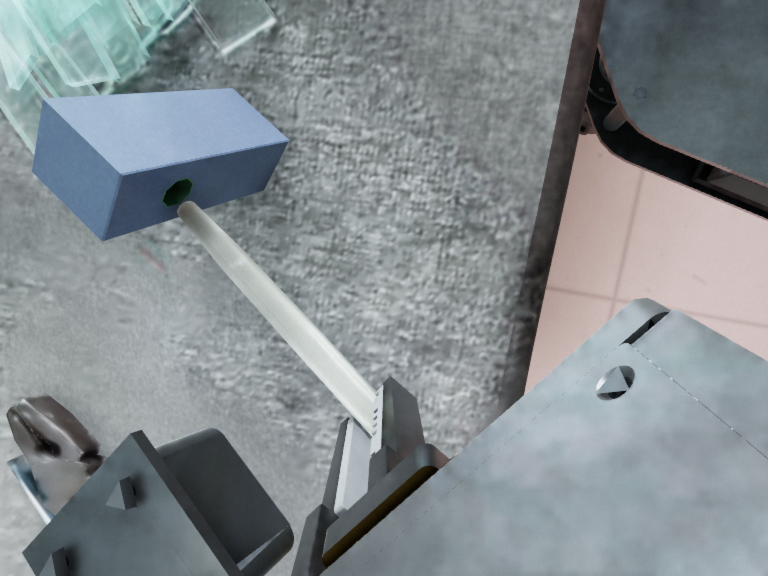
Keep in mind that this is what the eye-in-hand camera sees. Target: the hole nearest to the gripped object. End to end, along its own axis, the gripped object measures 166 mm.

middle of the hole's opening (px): (177, 192)
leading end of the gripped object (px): (184, 207)
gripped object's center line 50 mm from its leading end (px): (279, 310)
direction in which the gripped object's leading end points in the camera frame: [-0.69, -0.71, 0.14]
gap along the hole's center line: 1 mm
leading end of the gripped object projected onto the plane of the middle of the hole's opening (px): (182, 205)

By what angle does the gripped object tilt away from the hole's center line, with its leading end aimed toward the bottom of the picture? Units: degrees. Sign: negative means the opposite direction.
-3

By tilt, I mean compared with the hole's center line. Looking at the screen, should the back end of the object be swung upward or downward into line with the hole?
upward

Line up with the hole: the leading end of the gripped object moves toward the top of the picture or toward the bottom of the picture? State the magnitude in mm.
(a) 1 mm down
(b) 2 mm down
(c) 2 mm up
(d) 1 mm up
c

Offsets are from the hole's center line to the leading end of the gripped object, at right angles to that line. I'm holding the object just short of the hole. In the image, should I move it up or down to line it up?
up

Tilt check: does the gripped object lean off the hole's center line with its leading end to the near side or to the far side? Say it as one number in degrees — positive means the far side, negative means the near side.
+2

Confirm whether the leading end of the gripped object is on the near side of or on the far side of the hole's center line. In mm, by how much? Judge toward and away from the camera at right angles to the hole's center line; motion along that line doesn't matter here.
far side, 8 mm
